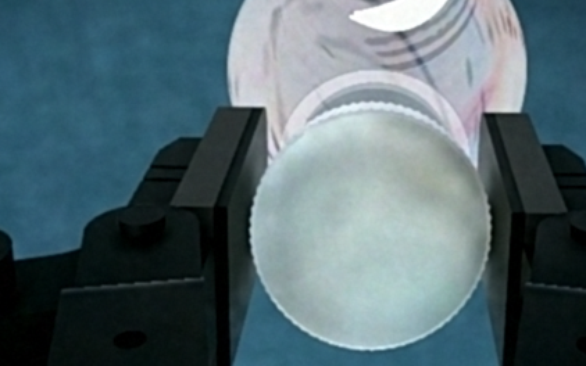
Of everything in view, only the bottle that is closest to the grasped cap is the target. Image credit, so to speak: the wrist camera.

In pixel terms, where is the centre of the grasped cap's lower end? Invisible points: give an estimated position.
[372, 211]
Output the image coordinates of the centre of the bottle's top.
[374, 162]
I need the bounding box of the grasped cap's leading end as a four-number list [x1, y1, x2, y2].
[261, 101, 482, 322]
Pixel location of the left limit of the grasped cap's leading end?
[261, 207]
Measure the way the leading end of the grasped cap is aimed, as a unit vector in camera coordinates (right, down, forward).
[-0.05, 0.02, 1.00]
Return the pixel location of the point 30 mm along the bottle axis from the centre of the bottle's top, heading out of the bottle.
[371, 242]
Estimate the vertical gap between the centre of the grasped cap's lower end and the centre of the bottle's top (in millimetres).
20.0 mm
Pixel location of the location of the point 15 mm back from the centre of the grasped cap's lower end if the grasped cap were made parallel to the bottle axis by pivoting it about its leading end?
[370, 257]
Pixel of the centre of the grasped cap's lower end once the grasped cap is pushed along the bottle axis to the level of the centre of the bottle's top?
[374, 161]
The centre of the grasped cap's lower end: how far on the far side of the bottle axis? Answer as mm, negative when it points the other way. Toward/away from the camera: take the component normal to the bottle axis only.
-0.2
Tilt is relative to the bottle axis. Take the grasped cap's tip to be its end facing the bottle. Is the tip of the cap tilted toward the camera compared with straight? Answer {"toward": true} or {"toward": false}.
{"toward": false}
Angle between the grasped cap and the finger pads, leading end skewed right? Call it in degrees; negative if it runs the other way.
-0.1
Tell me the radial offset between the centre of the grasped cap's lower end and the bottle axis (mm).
0.2 mm
